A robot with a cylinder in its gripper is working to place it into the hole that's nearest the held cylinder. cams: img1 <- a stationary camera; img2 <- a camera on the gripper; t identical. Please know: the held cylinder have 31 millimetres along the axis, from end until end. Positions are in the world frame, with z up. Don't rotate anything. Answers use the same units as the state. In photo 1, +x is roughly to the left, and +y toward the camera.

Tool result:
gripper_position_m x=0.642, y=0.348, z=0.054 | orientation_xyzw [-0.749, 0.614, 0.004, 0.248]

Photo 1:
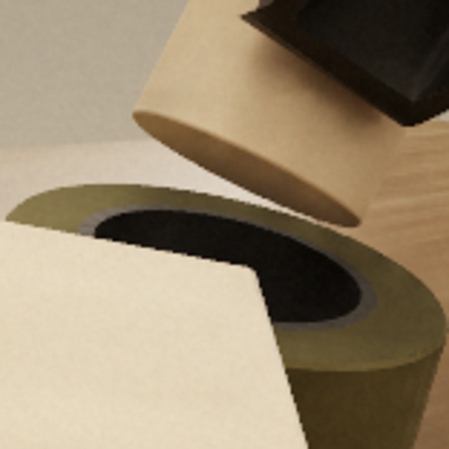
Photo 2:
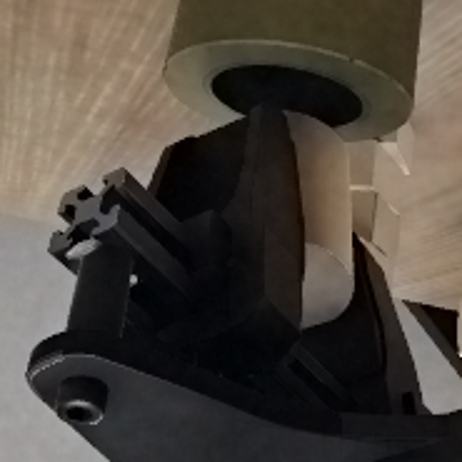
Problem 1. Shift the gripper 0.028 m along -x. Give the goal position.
x=0.614, y=0.348, z=0.054
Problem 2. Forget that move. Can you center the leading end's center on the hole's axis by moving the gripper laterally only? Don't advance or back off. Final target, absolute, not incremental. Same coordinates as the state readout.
x=0.641, y=0.344, z=0.054
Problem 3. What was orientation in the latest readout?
[-0.749, 0.614, 0.004, 0.248]
